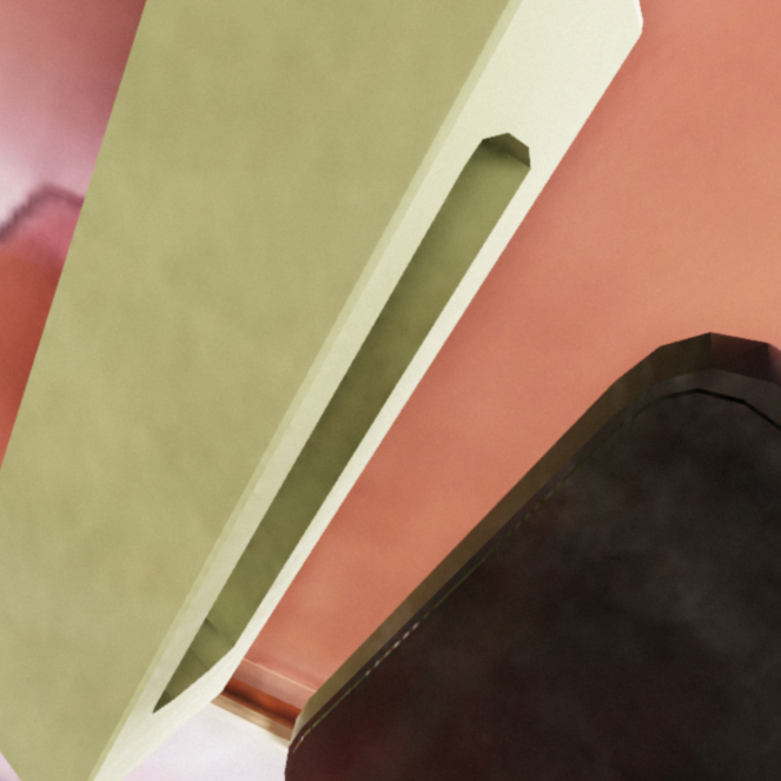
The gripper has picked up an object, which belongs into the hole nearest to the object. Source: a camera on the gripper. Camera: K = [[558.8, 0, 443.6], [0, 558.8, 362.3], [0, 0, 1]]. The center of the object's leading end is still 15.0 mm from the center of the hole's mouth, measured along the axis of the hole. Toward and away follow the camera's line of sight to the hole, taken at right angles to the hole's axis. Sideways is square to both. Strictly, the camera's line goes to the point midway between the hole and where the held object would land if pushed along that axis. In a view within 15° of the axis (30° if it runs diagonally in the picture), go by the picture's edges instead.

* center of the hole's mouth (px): [316, 476]
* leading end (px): [443, 569]
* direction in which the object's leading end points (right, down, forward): [-0.52, -0.70, 0.49]

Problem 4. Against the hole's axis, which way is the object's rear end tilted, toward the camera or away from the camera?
toward

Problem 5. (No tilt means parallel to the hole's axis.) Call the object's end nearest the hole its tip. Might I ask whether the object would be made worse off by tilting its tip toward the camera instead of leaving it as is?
No

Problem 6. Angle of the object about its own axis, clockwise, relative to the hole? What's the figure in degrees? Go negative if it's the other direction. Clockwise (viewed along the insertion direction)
-3

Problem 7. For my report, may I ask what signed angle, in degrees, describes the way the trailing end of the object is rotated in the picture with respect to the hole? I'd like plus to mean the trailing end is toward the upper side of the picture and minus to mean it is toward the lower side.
-17°

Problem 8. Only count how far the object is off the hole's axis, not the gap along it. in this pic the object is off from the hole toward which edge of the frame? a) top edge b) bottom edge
a

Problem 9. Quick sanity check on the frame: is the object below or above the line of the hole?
Above
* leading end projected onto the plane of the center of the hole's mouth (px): [328, 465]
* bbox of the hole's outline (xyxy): [144, 119, 539, 723]
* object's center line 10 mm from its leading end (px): [504, 673]
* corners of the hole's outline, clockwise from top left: [491, 119], [539, 155], [230, 653], [144, 723]
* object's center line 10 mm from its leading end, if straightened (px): [528, 647]
